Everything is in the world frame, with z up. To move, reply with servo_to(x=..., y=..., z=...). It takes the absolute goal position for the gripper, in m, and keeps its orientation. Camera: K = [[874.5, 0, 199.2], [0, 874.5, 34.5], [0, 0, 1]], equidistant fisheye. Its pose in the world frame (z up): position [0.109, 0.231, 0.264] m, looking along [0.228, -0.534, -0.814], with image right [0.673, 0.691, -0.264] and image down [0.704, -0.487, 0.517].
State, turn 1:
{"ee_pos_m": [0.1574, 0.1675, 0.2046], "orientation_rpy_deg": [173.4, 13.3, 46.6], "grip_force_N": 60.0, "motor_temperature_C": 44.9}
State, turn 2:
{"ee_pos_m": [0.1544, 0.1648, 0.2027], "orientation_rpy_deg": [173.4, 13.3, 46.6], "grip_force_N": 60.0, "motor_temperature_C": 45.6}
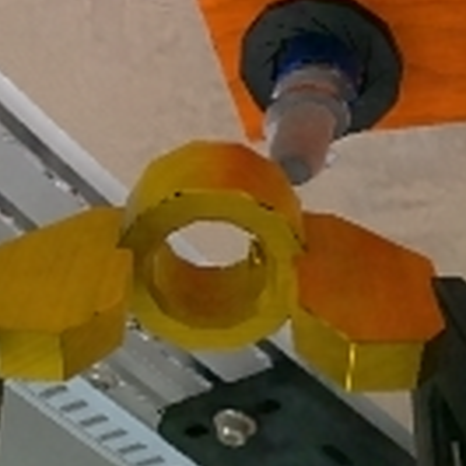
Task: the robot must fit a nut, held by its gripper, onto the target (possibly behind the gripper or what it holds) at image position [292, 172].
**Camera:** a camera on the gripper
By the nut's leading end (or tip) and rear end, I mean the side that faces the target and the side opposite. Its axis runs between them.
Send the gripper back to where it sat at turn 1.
servo_to(x=0.1574, y=0.1675, z=0.2046)
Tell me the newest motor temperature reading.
45.6 C
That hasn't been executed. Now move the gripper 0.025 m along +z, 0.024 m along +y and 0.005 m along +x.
servo_to(x=0.1594, y=0.1888, z=0.2277)
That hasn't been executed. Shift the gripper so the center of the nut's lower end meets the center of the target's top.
servo_to(x=0.1596, y=0.1713, z=0.1922)
